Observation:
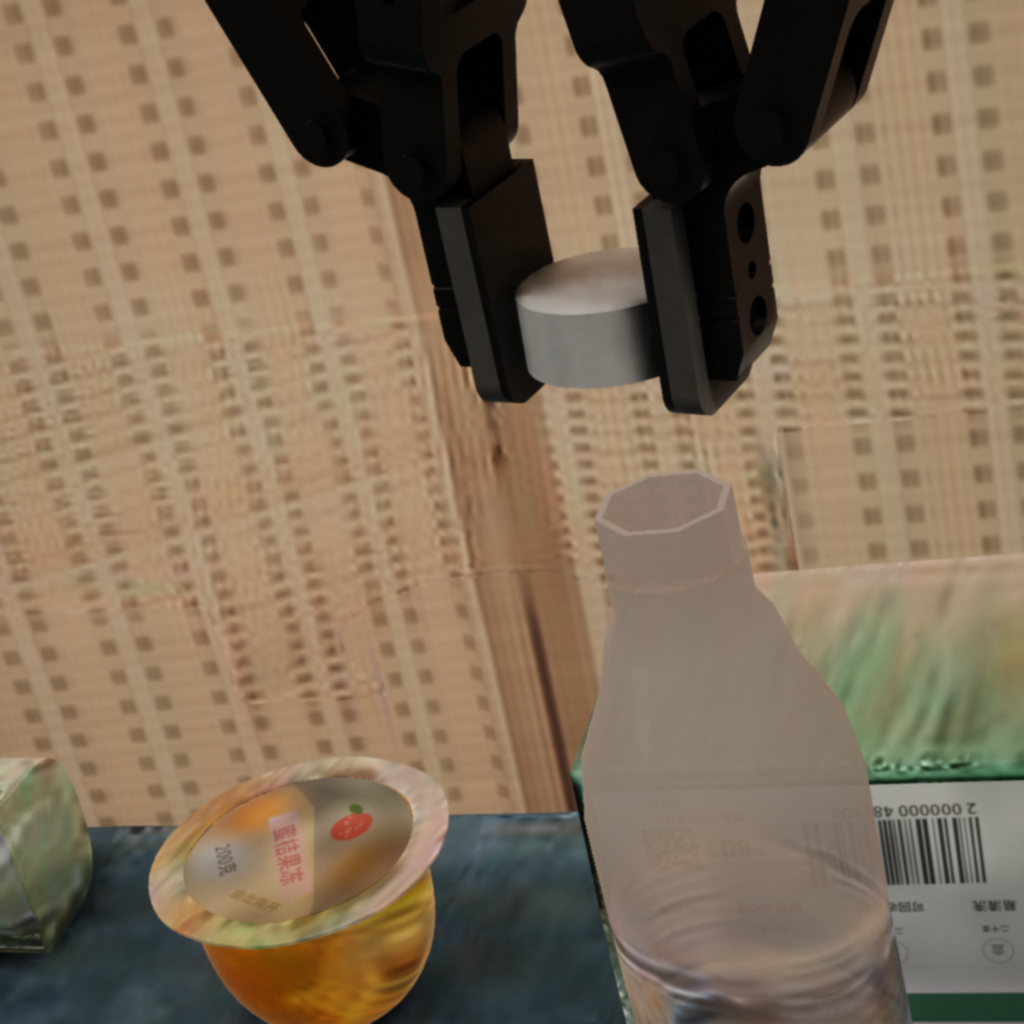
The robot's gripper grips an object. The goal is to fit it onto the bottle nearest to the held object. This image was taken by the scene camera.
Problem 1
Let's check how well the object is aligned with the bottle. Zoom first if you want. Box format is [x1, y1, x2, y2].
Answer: [410, 140, 850, 580]
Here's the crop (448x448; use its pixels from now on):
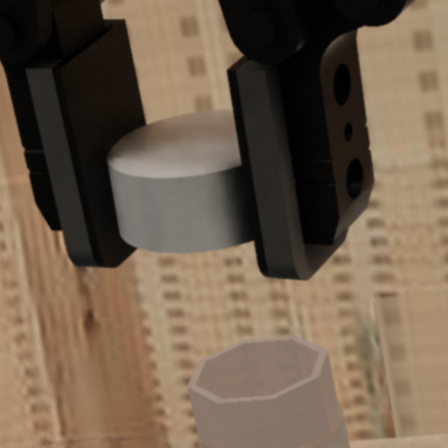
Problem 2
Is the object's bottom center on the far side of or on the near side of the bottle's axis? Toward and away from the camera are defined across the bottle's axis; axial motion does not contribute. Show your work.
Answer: Bottom at (209, 217), bottle at (257, 368)
Gap along the axis ≈ 29.8 mm
Pushed straight on, it lands at (242, 373)
Its miss has a component of 2.1 px to the near side
Scale that way ≈ 2.56 px/mm
Offset = 2.1 / 2.56 = 0.8 mm
Final answer: Near side
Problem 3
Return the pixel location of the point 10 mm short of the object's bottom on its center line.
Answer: (200, 161)
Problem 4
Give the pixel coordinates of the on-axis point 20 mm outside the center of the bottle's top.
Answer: (236, 264)
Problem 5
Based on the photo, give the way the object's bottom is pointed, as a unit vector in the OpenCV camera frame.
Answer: [0.16, 0.90, 0.41]
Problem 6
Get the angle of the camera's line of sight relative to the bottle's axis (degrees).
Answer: 64°
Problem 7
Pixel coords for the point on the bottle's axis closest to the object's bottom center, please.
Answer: (225, 212)
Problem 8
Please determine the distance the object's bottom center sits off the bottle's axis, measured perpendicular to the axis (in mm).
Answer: 2.9 mm
